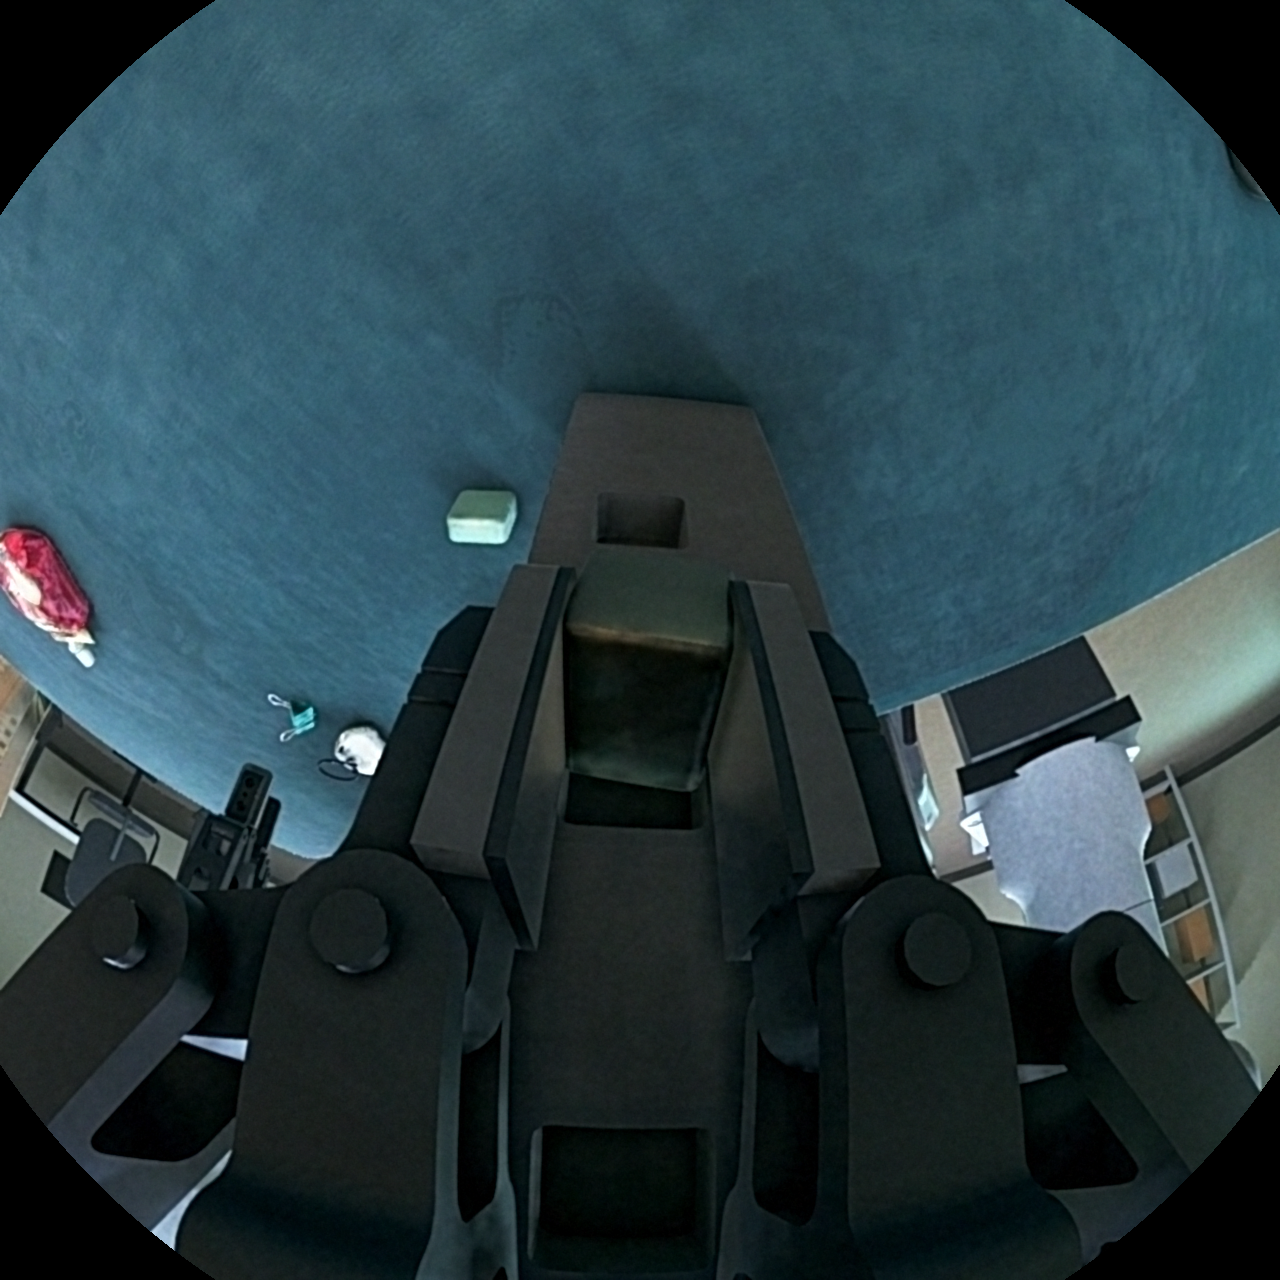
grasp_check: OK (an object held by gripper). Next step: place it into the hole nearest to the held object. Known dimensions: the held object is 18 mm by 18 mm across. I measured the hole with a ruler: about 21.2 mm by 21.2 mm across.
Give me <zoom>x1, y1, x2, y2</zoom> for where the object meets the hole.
<zoom>380, 540, 760, 920</zoom>
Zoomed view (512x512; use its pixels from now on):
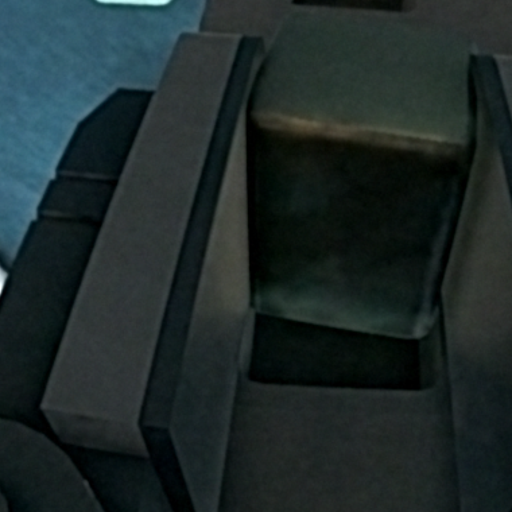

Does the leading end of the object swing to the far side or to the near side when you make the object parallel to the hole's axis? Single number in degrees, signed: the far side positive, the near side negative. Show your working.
Leading end at (347, 261)
20 mm back along its center line: (366, 96)
If it were straight, that would be at (365, 127)
The difference has a component of 33.8 px to the far side
At about 8.77 px/mm, that's 33.8 / 8.77 = 3.9 mm
Its rear end leans asin(3.9 / 20) = 11° that way, so its leading end points to the near side
Final answer: +11

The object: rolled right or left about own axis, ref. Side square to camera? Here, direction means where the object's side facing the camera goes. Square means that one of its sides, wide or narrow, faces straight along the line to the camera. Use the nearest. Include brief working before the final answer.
Across its leading end, its midline runs from (260, 246) to (435, 275)
Square to the camera, that would run from (259, 250) to (435, 271)
So it's rolled about 4° left
Final answer: left

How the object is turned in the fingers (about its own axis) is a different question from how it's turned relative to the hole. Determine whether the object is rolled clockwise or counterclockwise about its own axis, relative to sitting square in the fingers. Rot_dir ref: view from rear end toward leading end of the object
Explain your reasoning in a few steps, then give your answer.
Across its leading end, its midline runs from (260, 246) to (435, 275)
Square in the fingers, that would run from (258, 254) to (435, 267)
So it's rolled about 7° clockwise
Final answer: clockwise

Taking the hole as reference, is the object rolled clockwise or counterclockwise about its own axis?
clockwise

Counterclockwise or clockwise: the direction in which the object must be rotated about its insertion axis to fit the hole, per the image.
counterclockwise

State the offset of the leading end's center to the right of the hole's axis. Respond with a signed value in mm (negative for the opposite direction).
0.0

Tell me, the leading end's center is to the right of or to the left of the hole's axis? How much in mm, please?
0.0 mm
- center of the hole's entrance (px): (342, 299)
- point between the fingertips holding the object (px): (357, 178)
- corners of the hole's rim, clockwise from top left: (255, 215), (433, 225), (442, 391), (236, 381)
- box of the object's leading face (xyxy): [238, 190, 440, 345]
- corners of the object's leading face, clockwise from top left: (280, 190), (440, 216), (429, 345), (238, 313)
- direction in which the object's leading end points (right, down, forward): [-0.08, 0.80, 0.59]
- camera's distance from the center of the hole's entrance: 7.9 cm
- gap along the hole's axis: 7.7 mm
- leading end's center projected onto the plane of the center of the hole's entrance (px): (342, 298)
